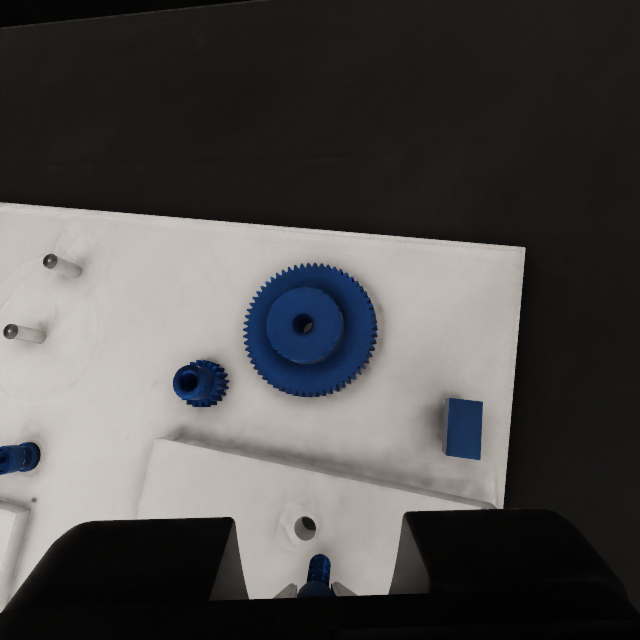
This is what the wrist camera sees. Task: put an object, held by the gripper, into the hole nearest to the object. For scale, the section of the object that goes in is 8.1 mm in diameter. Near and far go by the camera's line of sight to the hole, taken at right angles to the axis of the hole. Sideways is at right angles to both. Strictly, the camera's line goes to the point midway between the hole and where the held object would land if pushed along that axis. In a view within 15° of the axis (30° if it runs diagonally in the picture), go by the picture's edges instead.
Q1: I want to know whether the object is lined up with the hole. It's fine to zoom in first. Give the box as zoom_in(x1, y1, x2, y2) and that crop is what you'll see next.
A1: zoom_in(270, 480, 420, 630)
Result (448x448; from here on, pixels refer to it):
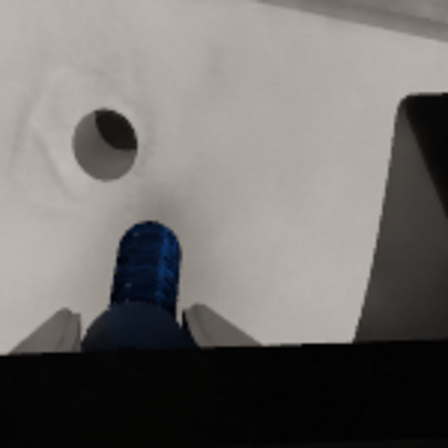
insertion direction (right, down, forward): [0.18, 0.20, 0.96]
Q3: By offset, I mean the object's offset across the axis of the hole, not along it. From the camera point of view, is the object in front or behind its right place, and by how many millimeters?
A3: Behind, 5.3 mm
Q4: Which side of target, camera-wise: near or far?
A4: Far.
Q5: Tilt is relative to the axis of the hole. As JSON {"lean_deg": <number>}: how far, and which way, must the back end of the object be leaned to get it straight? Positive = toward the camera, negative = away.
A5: {"lean_deg": 7}
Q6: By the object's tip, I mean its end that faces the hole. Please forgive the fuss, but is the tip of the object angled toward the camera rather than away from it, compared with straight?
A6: Yes
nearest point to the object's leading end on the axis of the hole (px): [97, 154]
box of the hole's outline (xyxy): [73, 109, 136, 180]
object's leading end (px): [150, 249]
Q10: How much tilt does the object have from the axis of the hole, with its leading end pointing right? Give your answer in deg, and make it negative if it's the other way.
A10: -11
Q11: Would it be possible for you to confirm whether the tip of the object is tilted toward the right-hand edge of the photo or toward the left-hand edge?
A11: It is tilted toward the left-hand edge.
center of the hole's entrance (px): [104, 144]
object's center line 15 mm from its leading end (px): [140, 325]
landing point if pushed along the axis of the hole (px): [156, 237]
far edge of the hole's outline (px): [87, 173]
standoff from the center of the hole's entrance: 4.6 mm
